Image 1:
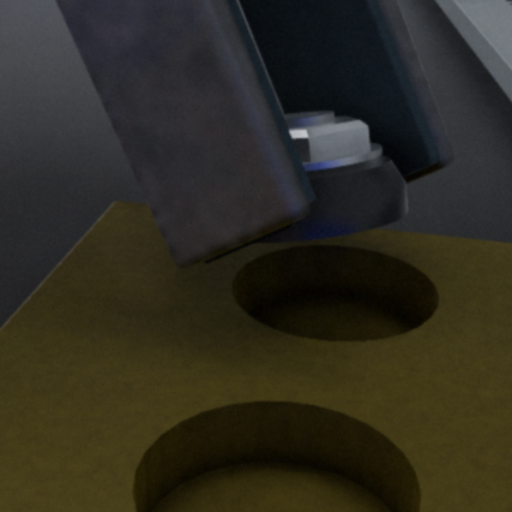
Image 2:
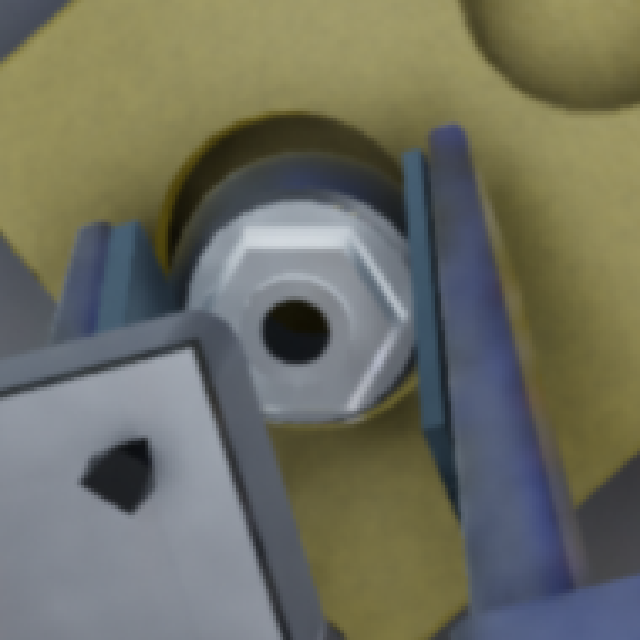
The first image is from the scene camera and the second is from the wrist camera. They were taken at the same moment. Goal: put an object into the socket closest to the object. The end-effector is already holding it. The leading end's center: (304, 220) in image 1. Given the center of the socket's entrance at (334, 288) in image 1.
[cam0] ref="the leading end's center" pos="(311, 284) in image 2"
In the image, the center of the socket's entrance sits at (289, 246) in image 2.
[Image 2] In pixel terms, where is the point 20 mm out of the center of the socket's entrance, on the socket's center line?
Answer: (272, 252)
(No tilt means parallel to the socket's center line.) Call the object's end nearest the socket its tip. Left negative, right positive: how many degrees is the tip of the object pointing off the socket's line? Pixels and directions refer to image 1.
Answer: 9°
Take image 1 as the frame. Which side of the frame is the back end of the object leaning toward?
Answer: Left
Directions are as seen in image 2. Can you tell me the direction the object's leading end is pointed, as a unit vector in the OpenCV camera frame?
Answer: [0.08, -0.18, 0.98]
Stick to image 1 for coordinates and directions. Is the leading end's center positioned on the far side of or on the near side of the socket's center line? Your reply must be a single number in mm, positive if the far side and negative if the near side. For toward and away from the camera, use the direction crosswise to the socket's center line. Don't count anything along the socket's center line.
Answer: 1
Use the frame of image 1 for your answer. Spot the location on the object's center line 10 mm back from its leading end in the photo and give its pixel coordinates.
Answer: (297, 151)
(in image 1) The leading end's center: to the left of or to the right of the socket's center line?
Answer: left
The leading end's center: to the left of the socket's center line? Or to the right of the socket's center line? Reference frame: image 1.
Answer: left
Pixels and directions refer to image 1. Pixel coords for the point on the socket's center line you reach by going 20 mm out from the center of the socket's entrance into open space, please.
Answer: (343, 161)
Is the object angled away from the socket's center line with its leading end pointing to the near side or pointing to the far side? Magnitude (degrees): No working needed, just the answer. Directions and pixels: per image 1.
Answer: 13° to the near side
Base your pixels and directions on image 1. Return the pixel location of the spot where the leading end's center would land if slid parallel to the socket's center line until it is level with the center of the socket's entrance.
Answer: (301, 285)
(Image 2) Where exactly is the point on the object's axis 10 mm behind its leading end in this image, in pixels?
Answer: (301, 315)
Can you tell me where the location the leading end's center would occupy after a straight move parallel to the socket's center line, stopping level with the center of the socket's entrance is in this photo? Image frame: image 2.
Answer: (318, 279)
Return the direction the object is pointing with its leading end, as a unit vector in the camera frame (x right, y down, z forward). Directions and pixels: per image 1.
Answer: [0.11, 0.97, 0.20]
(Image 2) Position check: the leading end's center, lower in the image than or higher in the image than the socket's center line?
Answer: lower
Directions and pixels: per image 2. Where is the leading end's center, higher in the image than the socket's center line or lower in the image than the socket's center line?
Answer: lower
